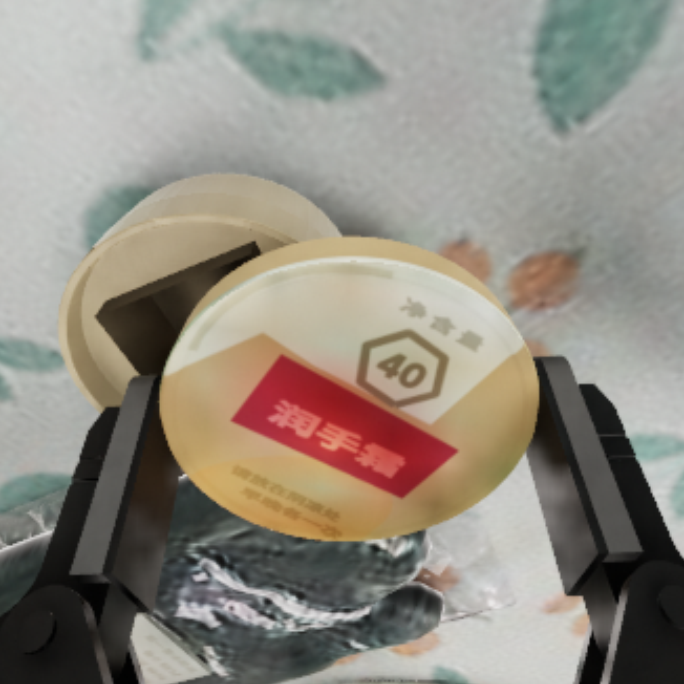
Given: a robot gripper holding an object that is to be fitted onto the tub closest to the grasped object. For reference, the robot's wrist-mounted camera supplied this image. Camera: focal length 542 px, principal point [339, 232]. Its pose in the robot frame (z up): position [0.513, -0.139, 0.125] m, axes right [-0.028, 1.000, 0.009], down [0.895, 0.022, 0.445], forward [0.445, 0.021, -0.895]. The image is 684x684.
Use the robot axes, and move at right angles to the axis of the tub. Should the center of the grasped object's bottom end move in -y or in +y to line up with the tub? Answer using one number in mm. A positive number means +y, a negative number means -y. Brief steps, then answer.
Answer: Move right ≈ -29.8 mm, along [0.12, 0.99, 0.00]
Move away from the camera ≈ 0.4 mm, along [0.99, -0.12, 0.00]
y: -29.8 × 0.99 + 0.4 × -0.12 = -29.6 mm
Answer: -29.6

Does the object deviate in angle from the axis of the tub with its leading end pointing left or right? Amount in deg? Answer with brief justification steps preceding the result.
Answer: Leading end at [348, 388]
10 mm back along its center line: [349, 424]
If it were straight, that would be at [349, 424]
The difference has a component of 0.1 px left
At about 5.02 px/mm, that's 0.1 / 5.02 = 0.0 mm
Its back end leans asin(0.0 / 10) = 0° that way
Answer: 0°

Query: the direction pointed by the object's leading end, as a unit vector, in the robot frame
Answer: [-0.01, 0.00, -1.00]

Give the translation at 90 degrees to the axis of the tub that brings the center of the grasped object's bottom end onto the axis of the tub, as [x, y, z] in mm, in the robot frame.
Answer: [-3.3, -29.6, 0.0]

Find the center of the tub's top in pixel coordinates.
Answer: [214, 353]

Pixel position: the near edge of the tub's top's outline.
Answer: [223, 213]

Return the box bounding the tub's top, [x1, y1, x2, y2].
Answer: [58, 215, 366, 460]

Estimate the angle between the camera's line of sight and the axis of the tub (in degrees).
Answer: 41°

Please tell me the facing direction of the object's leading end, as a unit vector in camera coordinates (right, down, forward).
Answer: [0.00, -0.46, 0.89]

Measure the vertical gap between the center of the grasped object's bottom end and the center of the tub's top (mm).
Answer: 6.9 mm

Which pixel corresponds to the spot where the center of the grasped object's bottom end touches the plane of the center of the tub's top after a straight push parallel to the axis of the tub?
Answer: [347, 367]
